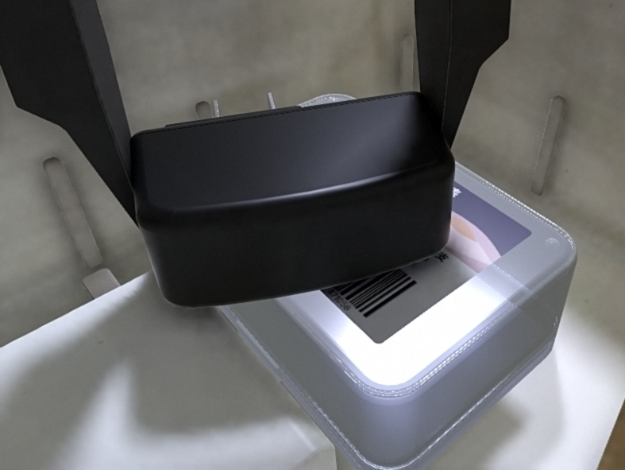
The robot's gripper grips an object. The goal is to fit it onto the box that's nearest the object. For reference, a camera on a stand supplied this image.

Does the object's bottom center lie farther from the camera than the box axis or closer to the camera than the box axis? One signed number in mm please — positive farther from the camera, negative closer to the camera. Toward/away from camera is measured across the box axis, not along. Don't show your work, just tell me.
-14
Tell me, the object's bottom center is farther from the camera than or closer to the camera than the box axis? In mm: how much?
closer, 14 mm
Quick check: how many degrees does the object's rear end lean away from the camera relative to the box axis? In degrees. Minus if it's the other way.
-1
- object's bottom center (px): [306, 238]
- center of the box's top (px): [355, 200]
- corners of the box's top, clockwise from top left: [147, 163], [338, 84], [593, 243], [384, 412]
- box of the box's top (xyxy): [147, 84, 593, 412]
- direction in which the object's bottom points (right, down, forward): [-0.02, 0.79, 0.61]
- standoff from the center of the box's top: 2 mm
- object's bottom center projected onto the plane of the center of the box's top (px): [307, 246]
